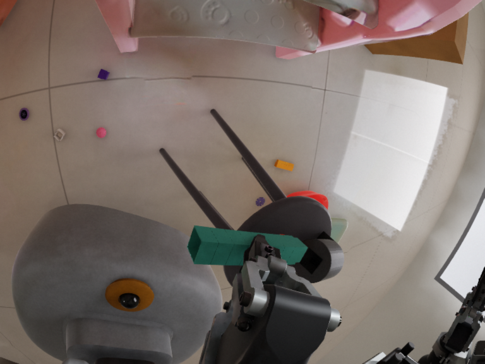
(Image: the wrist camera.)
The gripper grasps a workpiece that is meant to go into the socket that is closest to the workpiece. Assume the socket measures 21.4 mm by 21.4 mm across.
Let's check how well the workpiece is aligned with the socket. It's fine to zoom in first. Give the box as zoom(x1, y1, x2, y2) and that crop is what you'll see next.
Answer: zoom(240, 210, 340, 310)
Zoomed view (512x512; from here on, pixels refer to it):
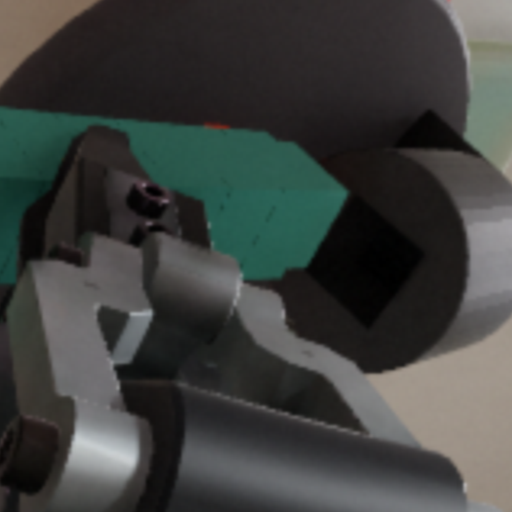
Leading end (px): (299, 204)
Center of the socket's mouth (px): (362, 261)
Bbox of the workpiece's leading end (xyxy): [252, 140, 350, 269]
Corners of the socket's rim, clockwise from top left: (355, 193), (425, 253), (368, 330), (302, 268)
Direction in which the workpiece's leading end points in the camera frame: [0.82, 0.21, 0.53]
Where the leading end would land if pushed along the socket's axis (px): (361, 202)
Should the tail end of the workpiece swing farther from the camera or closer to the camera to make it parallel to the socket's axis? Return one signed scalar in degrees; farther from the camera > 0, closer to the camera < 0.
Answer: -11
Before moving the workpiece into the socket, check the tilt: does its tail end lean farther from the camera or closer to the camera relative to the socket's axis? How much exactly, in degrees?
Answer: Farther, 11°
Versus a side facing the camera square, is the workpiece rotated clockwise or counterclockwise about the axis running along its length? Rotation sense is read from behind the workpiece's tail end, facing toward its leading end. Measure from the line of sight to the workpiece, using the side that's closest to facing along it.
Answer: Clockwise
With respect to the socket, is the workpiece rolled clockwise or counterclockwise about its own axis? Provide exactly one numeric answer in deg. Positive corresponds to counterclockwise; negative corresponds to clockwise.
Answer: 3
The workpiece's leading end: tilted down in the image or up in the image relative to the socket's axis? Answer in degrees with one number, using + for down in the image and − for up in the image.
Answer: 2
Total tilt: 11°
